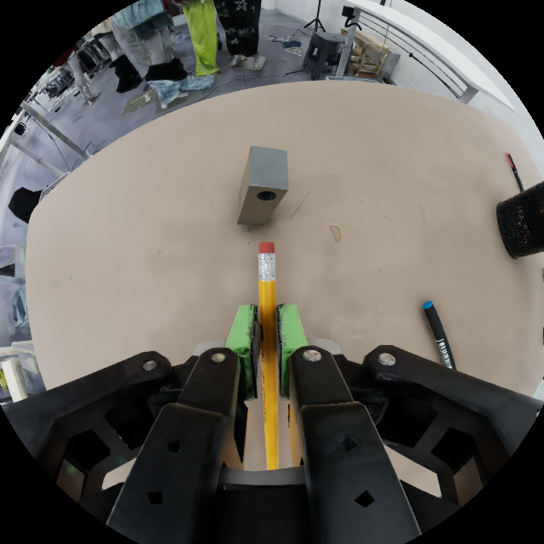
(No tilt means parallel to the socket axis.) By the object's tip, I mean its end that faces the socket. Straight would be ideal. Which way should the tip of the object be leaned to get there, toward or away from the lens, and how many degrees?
Away from the lens, 9°
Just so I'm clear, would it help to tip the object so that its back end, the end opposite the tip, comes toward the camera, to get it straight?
Yes
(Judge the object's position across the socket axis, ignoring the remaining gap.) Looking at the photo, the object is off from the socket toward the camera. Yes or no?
Yes
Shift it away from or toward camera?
Away
